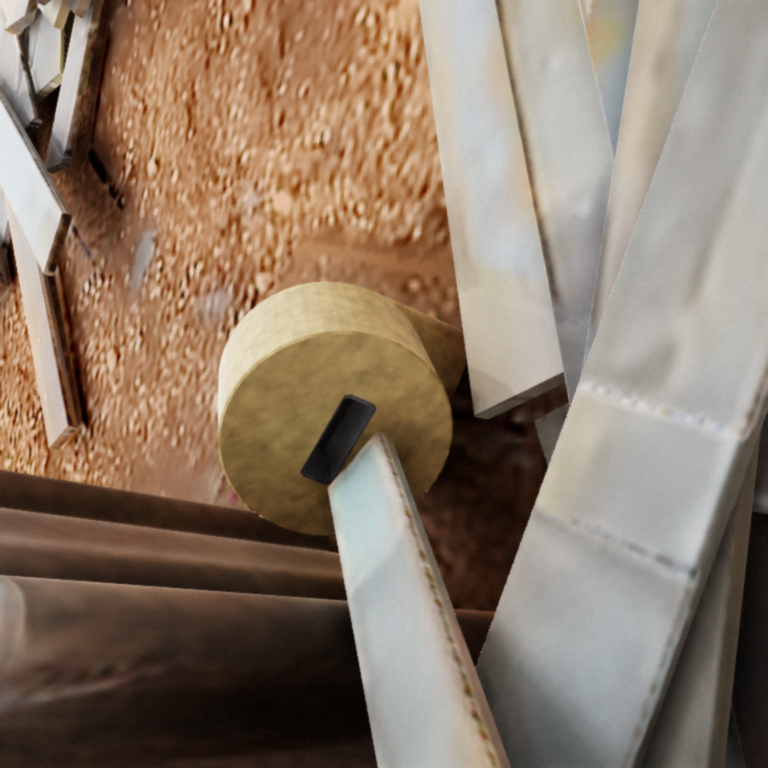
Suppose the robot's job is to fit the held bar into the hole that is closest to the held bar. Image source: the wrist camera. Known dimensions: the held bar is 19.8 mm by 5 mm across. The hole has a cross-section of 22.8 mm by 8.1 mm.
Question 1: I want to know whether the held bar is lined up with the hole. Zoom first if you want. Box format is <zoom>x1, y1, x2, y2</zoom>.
<zoom>190, 340, 530, 680</zoom>
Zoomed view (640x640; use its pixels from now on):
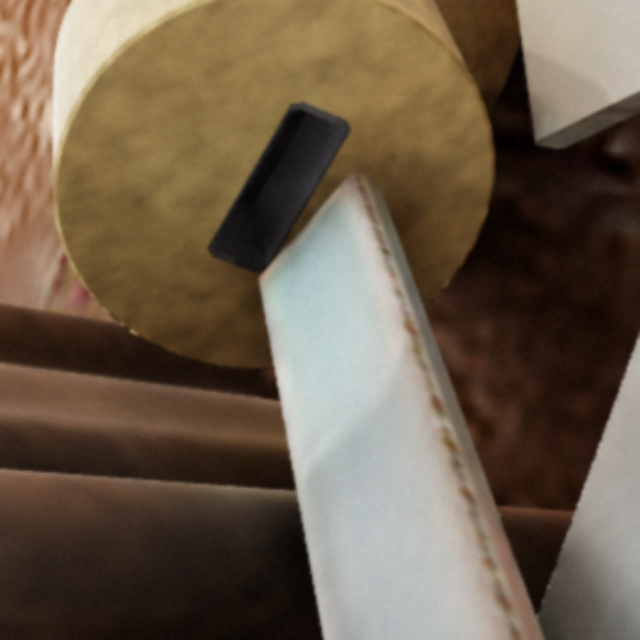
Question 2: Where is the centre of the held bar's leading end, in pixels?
(319, 236)
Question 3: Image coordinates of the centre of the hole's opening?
(278, 189)
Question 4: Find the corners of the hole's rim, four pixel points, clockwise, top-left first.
(293, 105), (348, 129), (265, 269), (210, 248)
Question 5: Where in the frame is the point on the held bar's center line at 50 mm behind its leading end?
(380, 465)
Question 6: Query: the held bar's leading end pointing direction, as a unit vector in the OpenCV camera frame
[-0.15, -0.37, 0.92]
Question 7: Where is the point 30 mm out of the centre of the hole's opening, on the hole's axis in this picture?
(309, 324)
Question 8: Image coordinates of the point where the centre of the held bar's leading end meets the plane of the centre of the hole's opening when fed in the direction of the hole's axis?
(315, 218)
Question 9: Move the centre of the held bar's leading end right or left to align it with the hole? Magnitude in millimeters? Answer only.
left, 3.7 mm
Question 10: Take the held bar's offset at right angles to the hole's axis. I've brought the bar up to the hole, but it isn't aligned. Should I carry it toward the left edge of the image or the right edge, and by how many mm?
The left edge, 3.7 mm
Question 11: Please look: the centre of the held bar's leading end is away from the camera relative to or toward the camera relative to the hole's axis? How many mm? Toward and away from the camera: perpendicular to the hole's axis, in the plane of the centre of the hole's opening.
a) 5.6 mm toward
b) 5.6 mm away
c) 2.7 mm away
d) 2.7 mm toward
b
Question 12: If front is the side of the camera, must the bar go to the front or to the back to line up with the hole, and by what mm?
To the front, 5.6 mm.
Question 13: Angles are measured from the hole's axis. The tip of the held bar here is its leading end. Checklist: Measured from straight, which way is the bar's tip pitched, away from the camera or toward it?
The tip is pitched 5° away from the camera.
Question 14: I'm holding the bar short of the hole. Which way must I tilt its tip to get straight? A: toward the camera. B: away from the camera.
A
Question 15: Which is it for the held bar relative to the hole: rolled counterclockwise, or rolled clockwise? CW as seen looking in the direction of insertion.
clockwise
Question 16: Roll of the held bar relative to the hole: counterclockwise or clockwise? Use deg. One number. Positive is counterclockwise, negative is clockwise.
-12
